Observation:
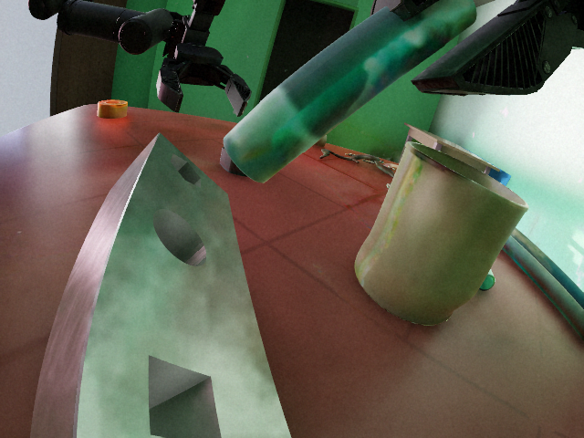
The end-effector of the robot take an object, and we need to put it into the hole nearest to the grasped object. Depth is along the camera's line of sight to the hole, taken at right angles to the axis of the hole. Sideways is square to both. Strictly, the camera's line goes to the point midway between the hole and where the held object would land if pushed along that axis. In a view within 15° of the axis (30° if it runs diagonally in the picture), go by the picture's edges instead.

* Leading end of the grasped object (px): [243, 160]
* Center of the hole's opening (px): [180, 236]
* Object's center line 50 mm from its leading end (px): [365, 61]
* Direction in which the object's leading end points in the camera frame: [-0.76, 0.59, 0.28]
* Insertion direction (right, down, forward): [-0.77, 0.62, 0.15]
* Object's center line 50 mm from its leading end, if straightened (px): [361, 66]
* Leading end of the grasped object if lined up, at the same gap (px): [247, 175]
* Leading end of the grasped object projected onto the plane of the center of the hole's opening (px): [184, 215]
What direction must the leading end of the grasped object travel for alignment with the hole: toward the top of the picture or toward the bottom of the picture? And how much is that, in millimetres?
Down, 4.1 mm
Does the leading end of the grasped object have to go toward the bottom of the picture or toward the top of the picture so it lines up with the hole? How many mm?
Down, 4.1 mm
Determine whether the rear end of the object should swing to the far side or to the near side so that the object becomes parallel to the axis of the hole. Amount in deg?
Far side, 8°
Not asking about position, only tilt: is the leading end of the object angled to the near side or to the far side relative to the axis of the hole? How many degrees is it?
Far side, 8°
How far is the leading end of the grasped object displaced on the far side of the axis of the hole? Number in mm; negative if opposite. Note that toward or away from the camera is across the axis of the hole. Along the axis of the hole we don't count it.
12.4
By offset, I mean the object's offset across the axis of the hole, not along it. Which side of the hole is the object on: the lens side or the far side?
the far side
